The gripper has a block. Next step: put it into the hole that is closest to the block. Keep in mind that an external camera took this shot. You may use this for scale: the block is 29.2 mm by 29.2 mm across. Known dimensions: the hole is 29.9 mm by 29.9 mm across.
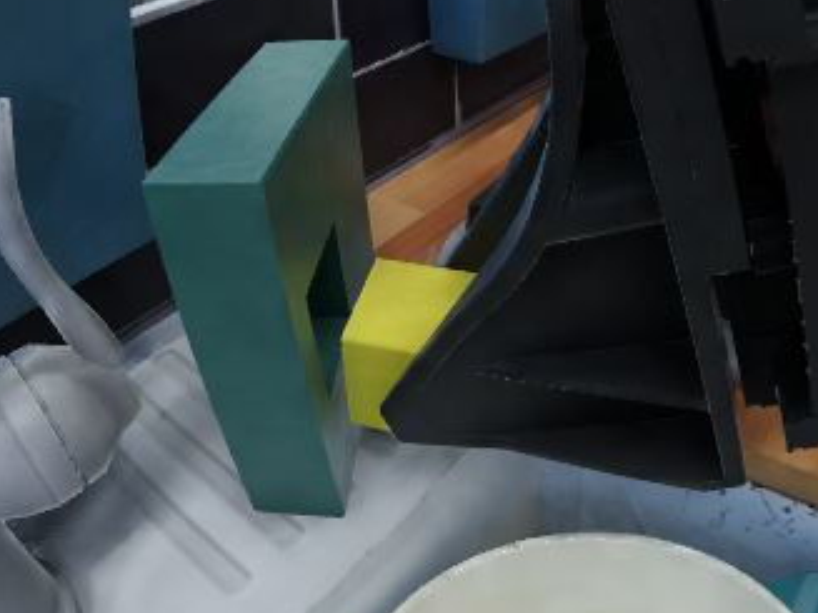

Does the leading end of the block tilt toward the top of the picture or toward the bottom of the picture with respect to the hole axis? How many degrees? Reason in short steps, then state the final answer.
Leading end at (362,340)
10 mm back along its center line: (402,347)
If it were straight, that would be at (403,341)
The difference has a component of 6.4 px toward the bottom of the picture
At about 4.18 px/mm, that's 6.4 / 4.18 = 1.5 mm
Its back end leans asin(1.5 / 10) = 9° that way, so its leading end points toward the top of the picture
Answer: up, 9 deg

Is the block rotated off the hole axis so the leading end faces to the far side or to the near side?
far side

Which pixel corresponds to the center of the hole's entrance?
(330,309)

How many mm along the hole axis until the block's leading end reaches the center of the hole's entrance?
6.1 mm

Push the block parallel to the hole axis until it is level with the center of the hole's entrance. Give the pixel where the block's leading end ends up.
(338,340)

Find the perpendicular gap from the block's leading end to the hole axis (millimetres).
10.2 mm
